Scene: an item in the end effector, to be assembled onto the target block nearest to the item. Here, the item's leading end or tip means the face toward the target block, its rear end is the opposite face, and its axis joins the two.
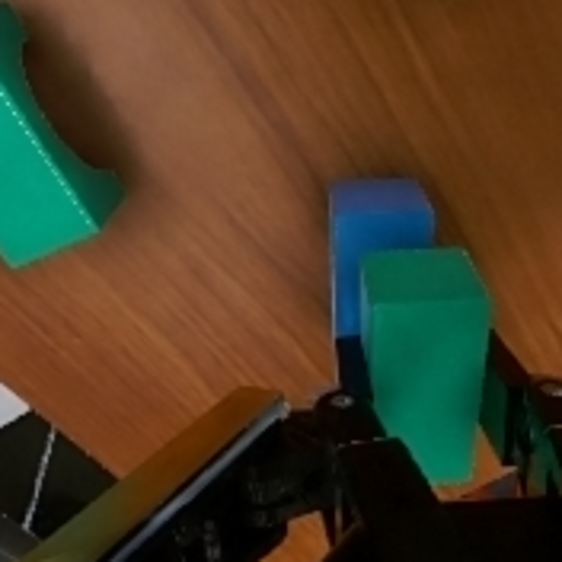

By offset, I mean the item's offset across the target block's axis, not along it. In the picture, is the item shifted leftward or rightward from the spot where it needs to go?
It's shifted rightward.

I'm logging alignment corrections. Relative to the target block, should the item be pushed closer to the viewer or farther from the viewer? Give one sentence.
It should be pushed closer to the viewer.
